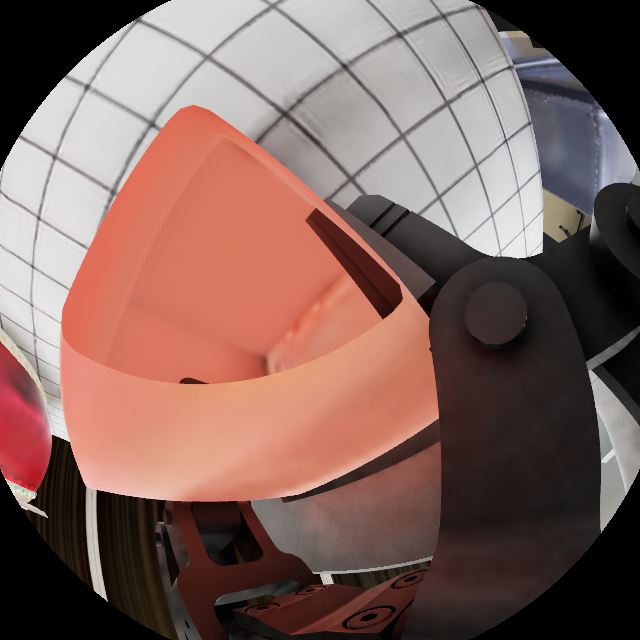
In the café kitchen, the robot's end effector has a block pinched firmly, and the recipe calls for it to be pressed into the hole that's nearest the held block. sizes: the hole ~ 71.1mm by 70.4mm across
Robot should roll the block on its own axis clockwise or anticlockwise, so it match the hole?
clockwise
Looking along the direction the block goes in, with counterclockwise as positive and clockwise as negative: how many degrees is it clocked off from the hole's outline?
4°
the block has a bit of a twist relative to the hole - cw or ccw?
ccw
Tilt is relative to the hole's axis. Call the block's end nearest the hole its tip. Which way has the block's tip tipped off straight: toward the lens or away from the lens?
Away from the lens, by 2°.
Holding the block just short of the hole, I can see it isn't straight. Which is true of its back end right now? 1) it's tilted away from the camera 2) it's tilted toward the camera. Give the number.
2
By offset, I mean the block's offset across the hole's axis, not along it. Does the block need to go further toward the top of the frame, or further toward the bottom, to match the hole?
Further toward the bottom
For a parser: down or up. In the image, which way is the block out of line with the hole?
up
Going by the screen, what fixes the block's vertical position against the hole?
Bring it lower
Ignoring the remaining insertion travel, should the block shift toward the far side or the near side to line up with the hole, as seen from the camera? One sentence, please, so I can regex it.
It should shift toward the far side.
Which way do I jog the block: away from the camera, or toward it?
away
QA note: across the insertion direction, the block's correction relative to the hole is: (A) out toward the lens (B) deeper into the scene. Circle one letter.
B
